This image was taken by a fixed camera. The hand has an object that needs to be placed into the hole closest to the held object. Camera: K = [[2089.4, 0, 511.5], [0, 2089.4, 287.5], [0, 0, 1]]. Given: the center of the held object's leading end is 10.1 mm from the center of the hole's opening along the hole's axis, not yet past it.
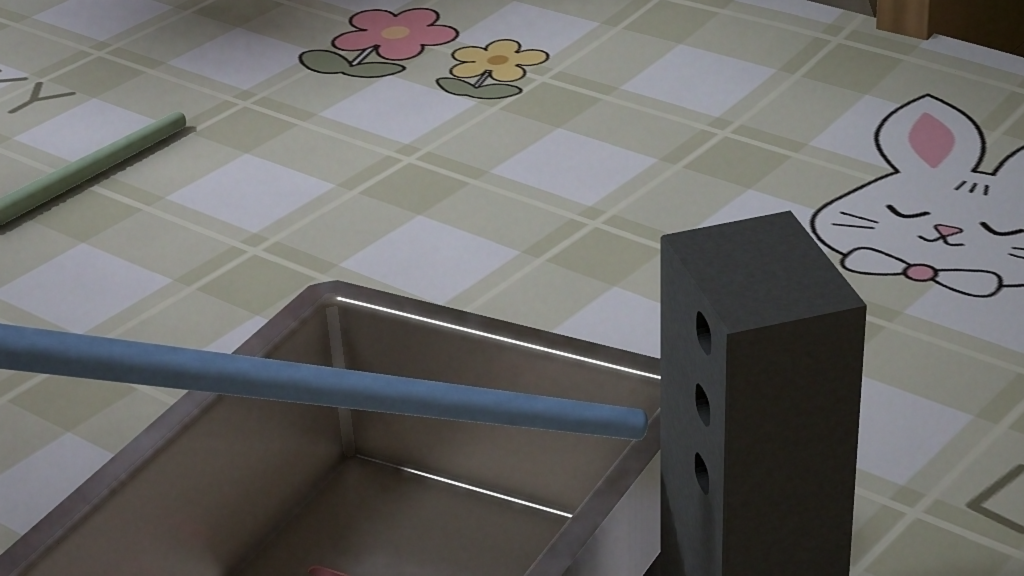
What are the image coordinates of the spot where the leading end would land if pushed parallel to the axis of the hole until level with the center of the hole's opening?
(701, 413)
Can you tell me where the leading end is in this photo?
(646, 425)
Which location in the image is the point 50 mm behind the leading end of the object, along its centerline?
(359, 390)
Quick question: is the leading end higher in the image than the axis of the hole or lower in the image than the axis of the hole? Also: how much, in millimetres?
Lower, 1.4 mm
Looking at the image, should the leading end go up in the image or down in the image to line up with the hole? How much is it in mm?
Up, 1.4 mm
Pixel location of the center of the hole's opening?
(702, 405)
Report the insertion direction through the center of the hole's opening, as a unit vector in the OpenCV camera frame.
[0.96, -0.19, 0.22]
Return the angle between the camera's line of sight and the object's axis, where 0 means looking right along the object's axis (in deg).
76 degrees
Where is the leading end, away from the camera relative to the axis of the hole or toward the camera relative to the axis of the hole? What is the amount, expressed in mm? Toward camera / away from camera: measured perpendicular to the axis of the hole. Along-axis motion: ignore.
Away, 2.0 mm
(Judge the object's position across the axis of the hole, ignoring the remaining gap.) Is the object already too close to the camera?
No
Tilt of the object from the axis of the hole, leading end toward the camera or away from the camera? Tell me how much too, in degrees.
0 degrees
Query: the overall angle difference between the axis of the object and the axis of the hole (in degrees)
19 degrees
